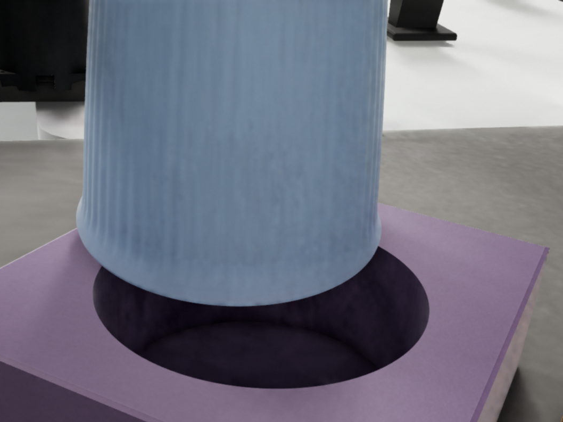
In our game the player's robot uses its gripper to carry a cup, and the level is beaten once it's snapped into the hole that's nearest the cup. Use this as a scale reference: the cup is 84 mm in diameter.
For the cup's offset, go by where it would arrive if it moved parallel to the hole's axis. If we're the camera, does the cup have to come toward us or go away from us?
toward us
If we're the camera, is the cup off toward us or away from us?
away from us
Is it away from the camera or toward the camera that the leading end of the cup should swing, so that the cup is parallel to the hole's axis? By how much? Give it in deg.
toward, 6°
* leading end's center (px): (232, 215)
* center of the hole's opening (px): (264, 285)
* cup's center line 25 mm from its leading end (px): (236, 134)
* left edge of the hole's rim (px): (96, 276)
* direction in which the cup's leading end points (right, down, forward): [-0.10, 0.83, 0.56]
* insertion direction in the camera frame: [-0.09, 0.88, 0.46]
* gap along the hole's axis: 8.1 mm
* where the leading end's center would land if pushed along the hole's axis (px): (231, 241)
